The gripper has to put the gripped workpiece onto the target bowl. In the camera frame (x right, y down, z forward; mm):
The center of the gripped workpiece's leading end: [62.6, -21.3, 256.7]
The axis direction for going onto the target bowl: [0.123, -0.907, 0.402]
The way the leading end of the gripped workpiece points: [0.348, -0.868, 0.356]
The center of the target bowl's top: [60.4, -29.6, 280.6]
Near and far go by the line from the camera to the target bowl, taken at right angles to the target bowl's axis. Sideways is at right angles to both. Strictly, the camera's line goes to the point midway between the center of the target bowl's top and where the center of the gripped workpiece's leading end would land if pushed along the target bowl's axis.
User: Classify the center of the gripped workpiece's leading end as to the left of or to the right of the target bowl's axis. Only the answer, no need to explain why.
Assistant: Right
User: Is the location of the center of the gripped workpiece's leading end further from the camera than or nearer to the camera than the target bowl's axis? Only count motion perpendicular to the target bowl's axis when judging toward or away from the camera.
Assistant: Nearer
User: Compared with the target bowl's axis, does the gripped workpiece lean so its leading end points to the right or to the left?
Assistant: Right
